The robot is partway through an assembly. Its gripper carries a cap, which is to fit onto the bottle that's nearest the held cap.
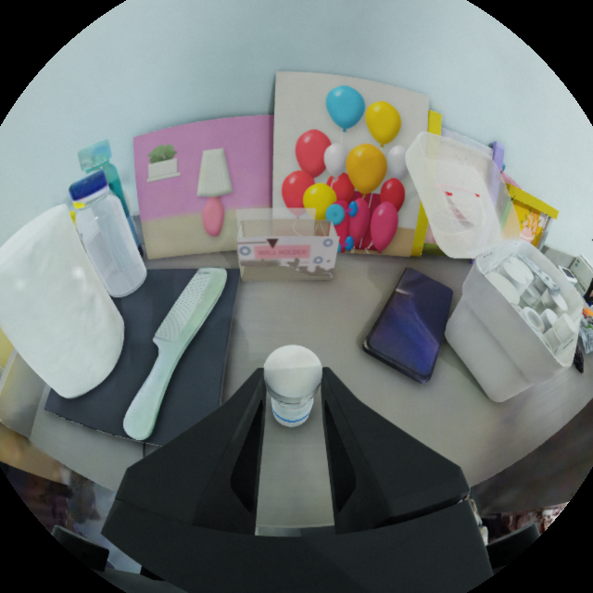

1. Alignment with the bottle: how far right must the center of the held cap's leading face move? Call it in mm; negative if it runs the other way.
1
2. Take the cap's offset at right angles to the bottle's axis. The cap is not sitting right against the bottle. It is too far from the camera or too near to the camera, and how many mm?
Too near to the camera, by 6 mm.
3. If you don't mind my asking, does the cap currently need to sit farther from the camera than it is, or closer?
farther
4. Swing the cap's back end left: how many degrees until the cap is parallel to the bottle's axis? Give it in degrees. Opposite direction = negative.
0
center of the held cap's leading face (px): (292, 379)
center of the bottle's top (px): (292, 394)
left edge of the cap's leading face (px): (264, 377)
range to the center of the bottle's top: 15.7 cm
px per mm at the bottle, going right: 1.5
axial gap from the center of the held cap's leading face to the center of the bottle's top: 39 mm
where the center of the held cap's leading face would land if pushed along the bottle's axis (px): (291, 402)
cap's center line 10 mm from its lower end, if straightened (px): (293, 371)
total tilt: 2°
